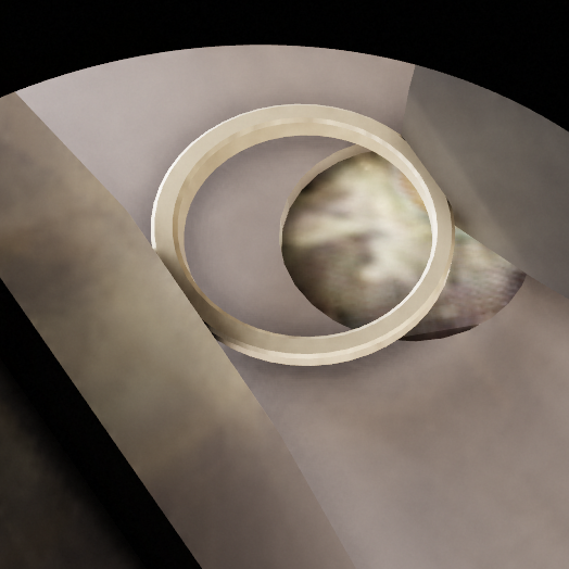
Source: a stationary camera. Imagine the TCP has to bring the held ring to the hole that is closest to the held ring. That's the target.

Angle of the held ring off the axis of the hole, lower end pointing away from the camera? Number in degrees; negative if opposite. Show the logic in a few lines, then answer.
If it were straight, the held ring would be seen about 33° from end-on
It's seen about 24° from end-on
Its tail end leans 33 - 24 = 9° nearer to the camera, so its lower end points further from the camera
=> 9

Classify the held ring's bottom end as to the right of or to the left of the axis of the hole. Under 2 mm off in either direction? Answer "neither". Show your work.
Lower end at (314, 236), hole at (412, 233)
Gap along the axis ≈ 6.6 mm
Pushed straight in, it lands at (319, 266)
Its miss has a component of 94.7 px to the left
Scale that way ≈ 8.65 px/mm
Offset = 94.7 / 8.65 = 10.9 mm
=> left

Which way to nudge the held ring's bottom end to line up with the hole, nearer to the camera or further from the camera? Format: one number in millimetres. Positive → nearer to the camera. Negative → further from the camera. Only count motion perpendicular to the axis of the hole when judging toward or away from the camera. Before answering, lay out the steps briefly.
Lower end at (314, 236), hole at (412, 233)
Gap along the axis ≈ 6.6 mm
Pushed straight in, it lands at (319, 266)
Its miss has a component of 30.5 px nearer to the camera
Scale that way ≈ 6.9 px/mm
Offset = 30.5 / 6.9 = 4.4 mm
=> -4.4

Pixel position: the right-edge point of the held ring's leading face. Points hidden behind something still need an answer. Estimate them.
(452, 233)

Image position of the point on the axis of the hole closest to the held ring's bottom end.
(412, 202)
